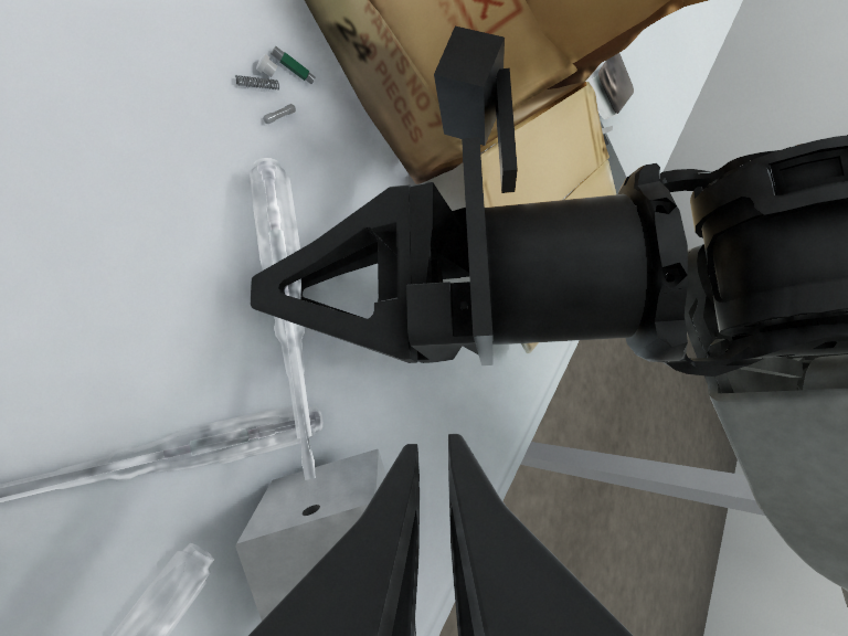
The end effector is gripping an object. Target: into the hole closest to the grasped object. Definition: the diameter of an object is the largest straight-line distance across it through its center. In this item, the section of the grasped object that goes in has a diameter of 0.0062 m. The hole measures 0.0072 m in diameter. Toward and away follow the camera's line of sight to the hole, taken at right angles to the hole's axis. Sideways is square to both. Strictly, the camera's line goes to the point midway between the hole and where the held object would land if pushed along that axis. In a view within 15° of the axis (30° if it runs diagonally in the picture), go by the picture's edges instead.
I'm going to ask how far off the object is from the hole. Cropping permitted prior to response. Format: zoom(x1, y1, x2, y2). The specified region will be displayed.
zoom(240, 390, 380, 530)
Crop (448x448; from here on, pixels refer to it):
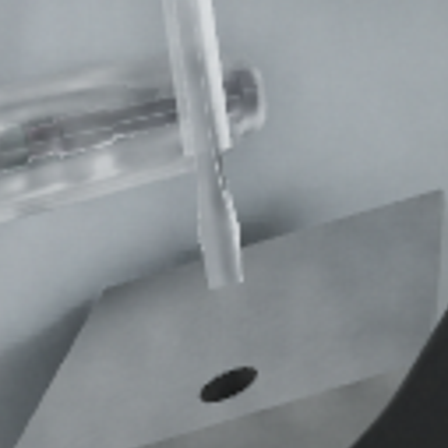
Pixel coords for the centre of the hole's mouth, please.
[228, 384]
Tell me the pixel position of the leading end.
[226, 285]
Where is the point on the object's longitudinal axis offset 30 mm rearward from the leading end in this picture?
[193, 50]
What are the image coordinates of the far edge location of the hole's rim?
[224, 372]
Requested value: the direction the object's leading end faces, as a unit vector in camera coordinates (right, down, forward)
[0.20, 0.95, -0.22]
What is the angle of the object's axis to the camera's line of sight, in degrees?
86 deg
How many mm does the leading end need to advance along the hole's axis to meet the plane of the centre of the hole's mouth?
10 mm
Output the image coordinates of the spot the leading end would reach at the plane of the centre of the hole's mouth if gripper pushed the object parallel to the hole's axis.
[248, 355]
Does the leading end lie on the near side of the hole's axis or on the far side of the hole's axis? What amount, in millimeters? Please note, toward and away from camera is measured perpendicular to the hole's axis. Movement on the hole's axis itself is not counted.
far side, 6 mm
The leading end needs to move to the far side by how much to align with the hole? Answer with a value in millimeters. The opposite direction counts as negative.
-6
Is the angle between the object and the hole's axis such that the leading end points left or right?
left
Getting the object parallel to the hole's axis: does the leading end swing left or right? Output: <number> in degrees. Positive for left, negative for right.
-10
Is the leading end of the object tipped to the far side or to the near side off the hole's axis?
near side
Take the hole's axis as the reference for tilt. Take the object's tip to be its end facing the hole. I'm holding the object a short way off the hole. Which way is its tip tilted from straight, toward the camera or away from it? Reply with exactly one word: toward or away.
toward
